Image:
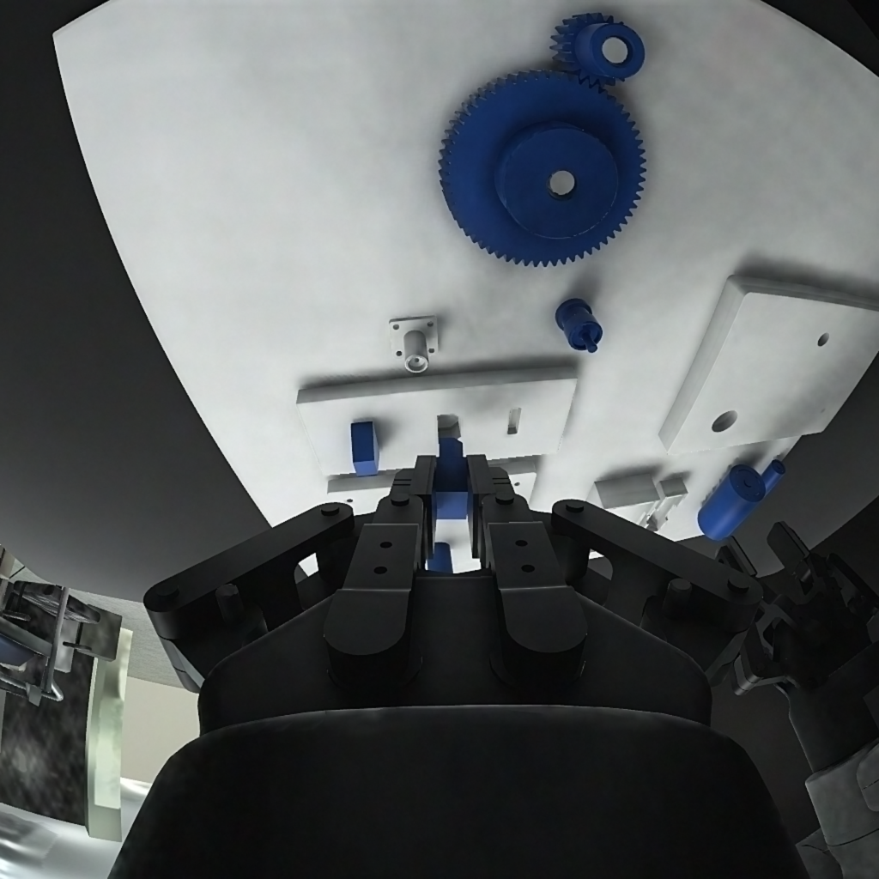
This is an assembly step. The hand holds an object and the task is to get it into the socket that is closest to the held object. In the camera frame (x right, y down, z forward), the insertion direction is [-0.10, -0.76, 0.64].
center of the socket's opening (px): (449, 429)
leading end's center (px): (450, 451)
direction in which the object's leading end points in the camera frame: [0.00, -0.79, 0.62]
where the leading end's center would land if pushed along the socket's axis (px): (446, 421)
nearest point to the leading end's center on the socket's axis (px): (454, 458)
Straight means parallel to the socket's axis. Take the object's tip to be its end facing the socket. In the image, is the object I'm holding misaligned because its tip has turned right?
Yes
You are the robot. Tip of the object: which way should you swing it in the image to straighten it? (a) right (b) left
b
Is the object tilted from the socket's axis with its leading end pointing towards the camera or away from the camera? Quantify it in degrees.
towards, 1°
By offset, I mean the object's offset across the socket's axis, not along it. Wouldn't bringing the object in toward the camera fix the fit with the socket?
No
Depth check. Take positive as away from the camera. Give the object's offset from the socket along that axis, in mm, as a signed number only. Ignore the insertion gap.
-5
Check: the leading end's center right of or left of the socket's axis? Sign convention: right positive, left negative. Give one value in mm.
-1
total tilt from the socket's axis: 6°
